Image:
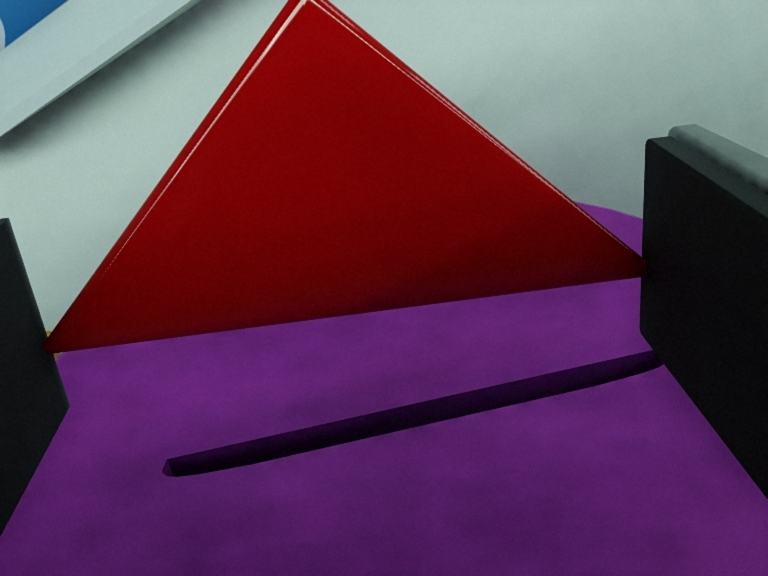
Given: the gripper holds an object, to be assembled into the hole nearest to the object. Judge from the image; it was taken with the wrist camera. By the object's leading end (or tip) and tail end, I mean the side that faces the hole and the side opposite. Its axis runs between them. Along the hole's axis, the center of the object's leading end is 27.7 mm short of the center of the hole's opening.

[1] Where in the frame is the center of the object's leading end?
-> [350, 313]
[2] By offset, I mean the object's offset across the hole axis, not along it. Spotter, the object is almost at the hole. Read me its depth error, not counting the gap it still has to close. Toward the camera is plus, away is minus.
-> +7 mm
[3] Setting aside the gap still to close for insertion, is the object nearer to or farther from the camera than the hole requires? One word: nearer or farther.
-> nearer
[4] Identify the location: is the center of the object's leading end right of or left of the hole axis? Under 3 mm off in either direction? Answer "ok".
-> Left
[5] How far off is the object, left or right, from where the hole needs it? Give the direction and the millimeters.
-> 9 mm left
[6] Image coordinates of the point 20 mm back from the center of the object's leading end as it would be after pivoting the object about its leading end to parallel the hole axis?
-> [330, 182]
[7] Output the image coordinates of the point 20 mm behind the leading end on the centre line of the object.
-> [330, 172]
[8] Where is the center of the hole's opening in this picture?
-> [423, 413]
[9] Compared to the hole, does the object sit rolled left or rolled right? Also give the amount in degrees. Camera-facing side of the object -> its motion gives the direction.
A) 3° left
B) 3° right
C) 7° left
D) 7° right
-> C
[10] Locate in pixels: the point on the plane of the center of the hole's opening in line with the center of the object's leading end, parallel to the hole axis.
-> [373, 453]
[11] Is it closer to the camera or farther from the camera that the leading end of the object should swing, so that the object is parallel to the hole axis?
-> Farther
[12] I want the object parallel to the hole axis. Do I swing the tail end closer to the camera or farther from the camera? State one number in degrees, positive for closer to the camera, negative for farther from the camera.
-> 9
